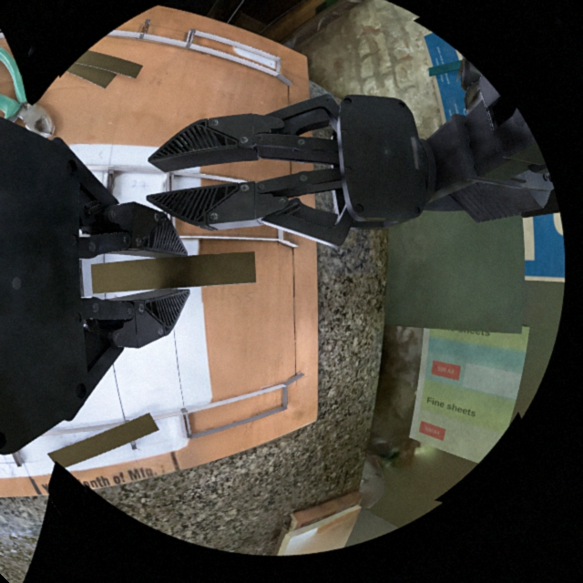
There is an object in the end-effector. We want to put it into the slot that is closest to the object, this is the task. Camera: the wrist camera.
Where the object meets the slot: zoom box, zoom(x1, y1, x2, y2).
zoom(30, 210, 190, 370)
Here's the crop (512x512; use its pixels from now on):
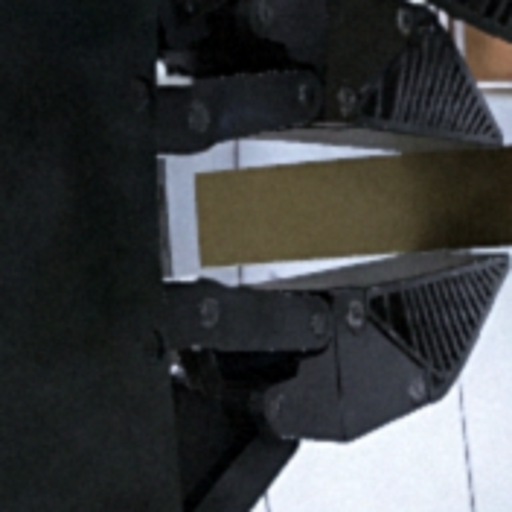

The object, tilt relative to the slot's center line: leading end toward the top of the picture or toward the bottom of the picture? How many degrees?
0.0 degrees

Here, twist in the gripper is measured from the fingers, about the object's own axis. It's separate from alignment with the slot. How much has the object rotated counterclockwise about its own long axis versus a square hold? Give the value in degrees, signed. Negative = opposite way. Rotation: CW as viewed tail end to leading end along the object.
0.0

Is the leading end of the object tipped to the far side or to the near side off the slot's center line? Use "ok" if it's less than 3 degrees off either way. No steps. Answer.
ok

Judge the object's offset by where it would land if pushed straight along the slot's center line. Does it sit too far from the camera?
No.

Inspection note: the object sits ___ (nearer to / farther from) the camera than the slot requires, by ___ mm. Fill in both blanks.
Nearer to, 6.0 mm

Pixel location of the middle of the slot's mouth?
[164, 233]

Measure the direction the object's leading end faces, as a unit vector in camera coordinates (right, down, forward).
[-0.98, 0.07, -0.21]

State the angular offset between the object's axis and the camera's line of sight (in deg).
61.5 degrees

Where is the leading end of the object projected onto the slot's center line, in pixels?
[207, 229]

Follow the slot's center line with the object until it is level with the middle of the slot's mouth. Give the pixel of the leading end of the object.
[152, 225]

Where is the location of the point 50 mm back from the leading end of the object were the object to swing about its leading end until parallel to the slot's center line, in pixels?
[377, 205]
